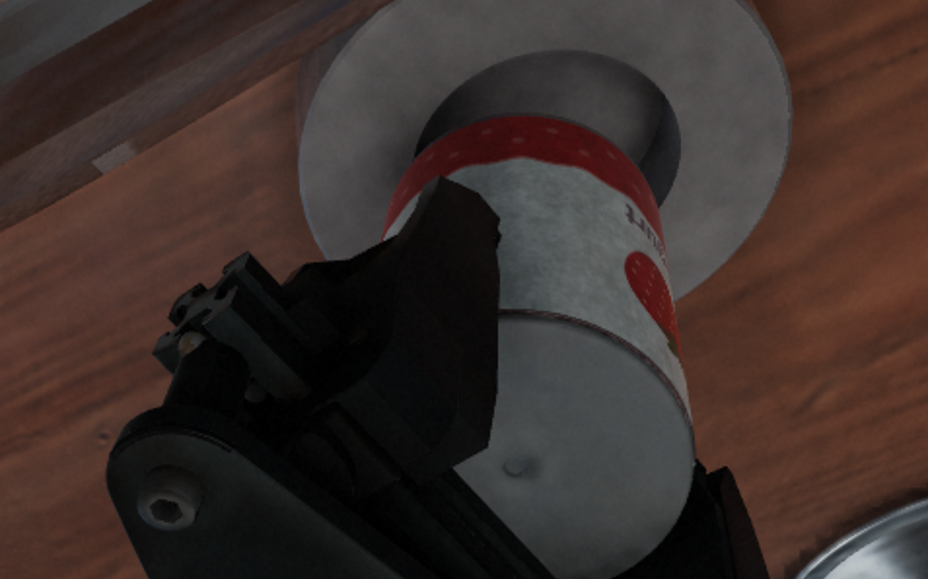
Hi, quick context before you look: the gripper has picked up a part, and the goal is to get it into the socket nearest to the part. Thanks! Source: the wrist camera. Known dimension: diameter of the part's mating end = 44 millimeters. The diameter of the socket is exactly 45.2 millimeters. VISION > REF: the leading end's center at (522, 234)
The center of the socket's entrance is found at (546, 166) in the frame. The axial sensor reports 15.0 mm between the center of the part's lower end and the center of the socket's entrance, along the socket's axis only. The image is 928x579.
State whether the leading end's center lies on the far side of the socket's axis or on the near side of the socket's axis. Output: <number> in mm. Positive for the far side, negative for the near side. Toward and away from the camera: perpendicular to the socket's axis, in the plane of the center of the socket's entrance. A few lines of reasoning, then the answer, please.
Leading end at (522, 234), socket at (546, 166)
Gap along the axis ≈ 15.0 mm
Pushed straight in, it lands at (508, 179)
Its miss has a component of 2.1 px to the far side
Scale that way ≈ 4.74 px/mm
Offset = 2.1 / 4.74 = 0.4 mm
=> 0.4
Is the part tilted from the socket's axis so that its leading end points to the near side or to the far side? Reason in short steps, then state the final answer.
Leading end at (522, 234)
50 mm back along its center line: (516, 419)
If it were straight, that would be at (579, 464)
The difference has a component of 51.1 px to the near side
At about 5.15 px/mm, that's 51.1 / 5.15 = 9.9 mm
Its rear end leans asin(9.9 / 50) = 11° that way, so its leading end points to the far side
=> far side
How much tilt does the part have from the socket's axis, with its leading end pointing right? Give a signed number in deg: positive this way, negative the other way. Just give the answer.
7
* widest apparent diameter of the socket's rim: 272 px
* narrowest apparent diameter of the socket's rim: 215 px
